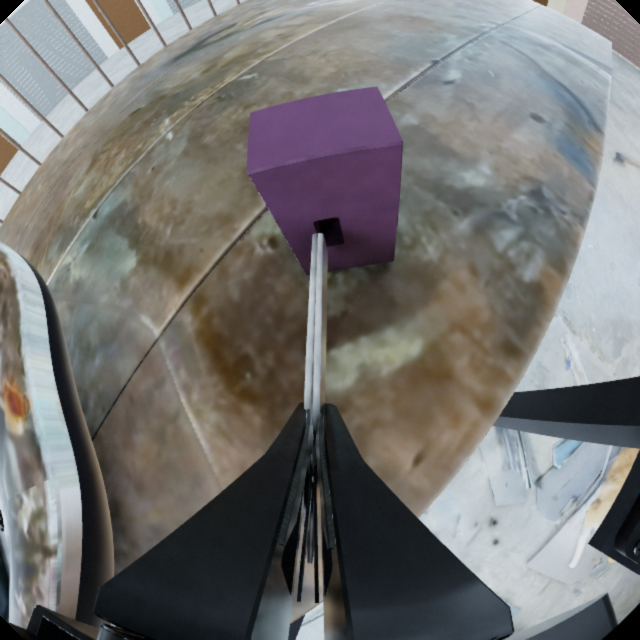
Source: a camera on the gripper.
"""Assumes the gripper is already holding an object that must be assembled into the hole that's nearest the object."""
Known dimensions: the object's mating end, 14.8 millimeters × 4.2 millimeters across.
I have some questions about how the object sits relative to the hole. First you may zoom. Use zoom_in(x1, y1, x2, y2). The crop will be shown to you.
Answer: zoom_in(210, 200, 420, 410)
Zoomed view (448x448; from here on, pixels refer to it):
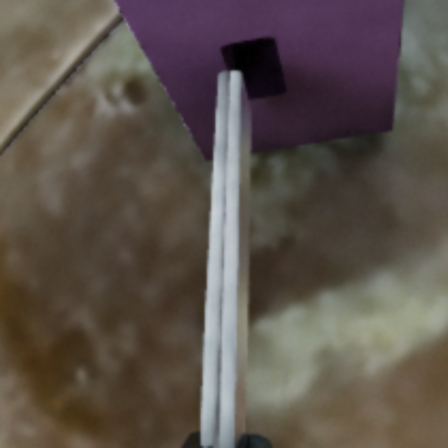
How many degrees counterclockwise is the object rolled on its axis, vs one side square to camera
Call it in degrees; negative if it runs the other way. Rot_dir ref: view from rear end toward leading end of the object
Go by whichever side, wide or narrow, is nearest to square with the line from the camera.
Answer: +9
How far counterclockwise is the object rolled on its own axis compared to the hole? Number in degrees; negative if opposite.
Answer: -3
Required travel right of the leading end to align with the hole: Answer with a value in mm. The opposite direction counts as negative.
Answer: +4.0
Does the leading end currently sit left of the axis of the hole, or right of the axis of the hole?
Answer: Left
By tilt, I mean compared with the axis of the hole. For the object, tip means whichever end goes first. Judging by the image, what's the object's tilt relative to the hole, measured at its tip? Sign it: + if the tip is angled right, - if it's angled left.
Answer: 8°
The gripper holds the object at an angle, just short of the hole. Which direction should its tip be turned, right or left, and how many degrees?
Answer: Left, 8 degrees
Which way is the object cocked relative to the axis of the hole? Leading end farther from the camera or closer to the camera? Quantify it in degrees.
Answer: 0°
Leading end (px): (235, 90)
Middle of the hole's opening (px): (255, 71)
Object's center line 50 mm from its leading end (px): (225, 379)
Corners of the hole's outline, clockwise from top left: (218, 46), (274, 35), (287, 93), (239, 101)
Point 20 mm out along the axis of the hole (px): (270, 171)
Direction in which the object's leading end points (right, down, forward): [0.03, -0.96, 0.26]
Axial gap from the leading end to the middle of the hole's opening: 3.7 mm
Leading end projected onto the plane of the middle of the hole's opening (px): (233, 73)
